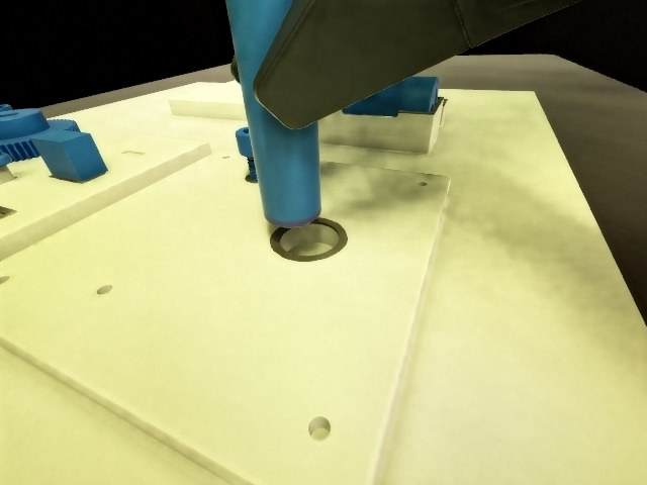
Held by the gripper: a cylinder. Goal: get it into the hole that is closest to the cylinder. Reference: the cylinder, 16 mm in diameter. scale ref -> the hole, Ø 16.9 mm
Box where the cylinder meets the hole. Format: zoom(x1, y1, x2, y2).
zoom(130, 0, 490, 360)
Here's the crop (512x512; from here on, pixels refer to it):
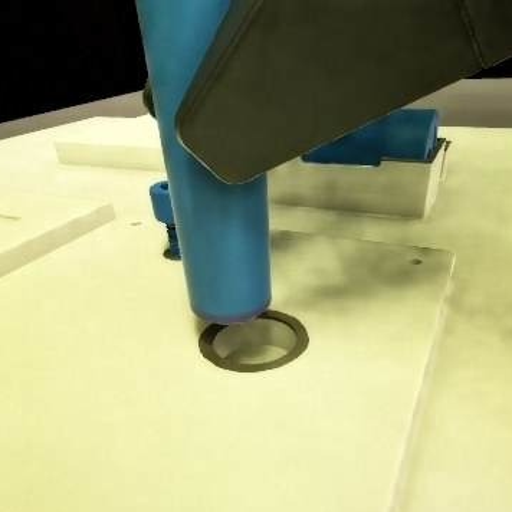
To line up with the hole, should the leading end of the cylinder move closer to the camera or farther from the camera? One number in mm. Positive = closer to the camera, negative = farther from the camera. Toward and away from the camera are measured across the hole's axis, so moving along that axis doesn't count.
+2.9
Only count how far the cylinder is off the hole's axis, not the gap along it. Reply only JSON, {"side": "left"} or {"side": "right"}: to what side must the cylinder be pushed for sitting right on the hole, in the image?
{"side": "right"}
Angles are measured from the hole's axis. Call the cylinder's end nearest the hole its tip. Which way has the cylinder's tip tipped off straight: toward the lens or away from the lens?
Away from the lens, by 3.1°.
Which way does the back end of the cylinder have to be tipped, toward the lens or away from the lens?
Away from the lens
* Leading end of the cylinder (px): [231, 301]
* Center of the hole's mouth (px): [254, 337]
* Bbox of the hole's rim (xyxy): [211, 315, 296, 364]
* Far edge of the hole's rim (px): [251, 315]
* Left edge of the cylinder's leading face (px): [189, 305]
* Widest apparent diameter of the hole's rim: 85 px
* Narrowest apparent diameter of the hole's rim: 49 px
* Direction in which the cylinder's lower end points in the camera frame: [0.03, 0.78, 0.63]
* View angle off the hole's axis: 55.2°
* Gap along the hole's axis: 7.1 mm
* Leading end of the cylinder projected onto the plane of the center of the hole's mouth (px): [234, 331]
